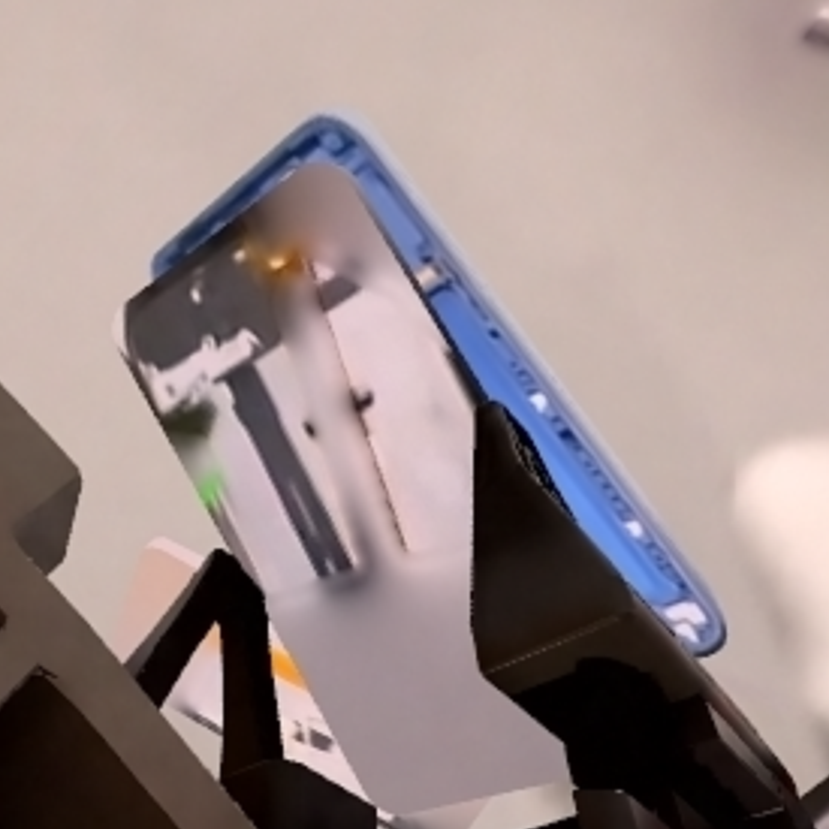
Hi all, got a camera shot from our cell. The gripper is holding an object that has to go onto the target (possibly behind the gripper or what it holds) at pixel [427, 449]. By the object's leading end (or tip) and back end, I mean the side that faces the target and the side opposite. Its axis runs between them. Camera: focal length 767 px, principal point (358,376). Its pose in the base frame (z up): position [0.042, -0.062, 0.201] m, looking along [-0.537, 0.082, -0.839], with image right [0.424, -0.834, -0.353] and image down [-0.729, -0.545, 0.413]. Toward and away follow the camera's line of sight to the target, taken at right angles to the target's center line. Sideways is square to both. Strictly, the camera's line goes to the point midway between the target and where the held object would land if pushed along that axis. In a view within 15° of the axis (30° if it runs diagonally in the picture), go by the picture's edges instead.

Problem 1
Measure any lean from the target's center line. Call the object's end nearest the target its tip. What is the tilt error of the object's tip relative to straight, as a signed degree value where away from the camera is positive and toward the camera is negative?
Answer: +14°
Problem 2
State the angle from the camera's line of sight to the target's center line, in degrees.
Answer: 34°
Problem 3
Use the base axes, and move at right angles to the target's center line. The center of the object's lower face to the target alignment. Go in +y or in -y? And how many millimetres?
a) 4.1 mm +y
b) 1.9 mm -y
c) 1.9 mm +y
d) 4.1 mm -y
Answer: d
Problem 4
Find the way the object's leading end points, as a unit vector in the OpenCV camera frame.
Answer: [0.31, -0.17, 0.93]
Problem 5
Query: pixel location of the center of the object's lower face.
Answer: (373,510)
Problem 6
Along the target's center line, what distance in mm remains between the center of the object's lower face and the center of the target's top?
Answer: 35.0 mm
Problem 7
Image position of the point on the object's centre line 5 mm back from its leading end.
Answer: (366,517)
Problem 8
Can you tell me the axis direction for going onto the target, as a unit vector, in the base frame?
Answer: [0.00, 0.00, -1.00]
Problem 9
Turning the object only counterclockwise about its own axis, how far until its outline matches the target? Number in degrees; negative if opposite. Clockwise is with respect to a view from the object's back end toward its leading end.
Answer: 3
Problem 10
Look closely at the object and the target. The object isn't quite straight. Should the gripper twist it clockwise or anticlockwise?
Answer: anticlockwise
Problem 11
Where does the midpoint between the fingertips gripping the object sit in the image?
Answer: (357,497)
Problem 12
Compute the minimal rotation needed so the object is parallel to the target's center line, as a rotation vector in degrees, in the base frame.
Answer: [5, -14, 0]
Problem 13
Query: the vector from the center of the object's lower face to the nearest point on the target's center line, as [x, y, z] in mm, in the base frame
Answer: [-1.2, -4.1, 0.0]
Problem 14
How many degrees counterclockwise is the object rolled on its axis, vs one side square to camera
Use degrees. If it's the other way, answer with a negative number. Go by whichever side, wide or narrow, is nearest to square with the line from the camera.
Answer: -19
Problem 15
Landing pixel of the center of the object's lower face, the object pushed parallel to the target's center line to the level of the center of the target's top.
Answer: (416,438)
